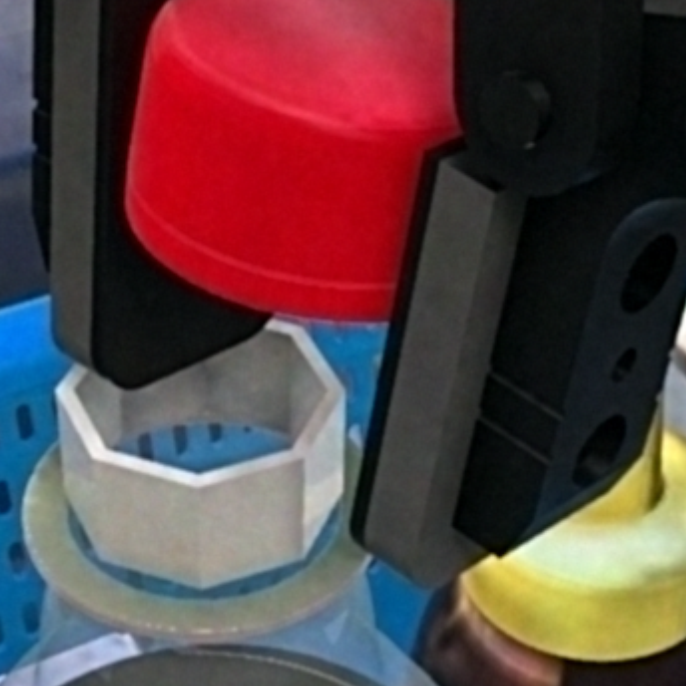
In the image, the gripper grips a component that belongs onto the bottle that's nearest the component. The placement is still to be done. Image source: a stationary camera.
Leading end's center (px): (322, 222)
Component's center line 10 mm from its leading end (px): (338, 106)
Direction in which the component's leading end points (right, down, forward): [-0.17, 0.81, 0.57]
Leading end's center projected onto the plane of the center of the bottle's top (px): (319, 458)
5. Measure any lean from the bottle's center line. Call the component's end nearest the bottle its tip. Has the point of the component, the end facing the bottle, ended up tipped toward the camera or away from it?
Toward the camera
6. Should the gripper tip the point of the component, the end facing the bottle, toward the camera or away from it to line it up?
Away from it
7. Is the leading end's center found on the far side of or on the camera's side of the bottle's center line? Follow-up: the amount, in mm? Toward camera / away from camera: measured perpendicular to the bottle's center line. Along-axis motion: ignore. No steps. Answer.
Camera's side, 9 mm
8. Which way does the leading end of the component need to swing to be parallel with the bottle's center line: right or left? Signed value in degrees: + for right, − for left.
6
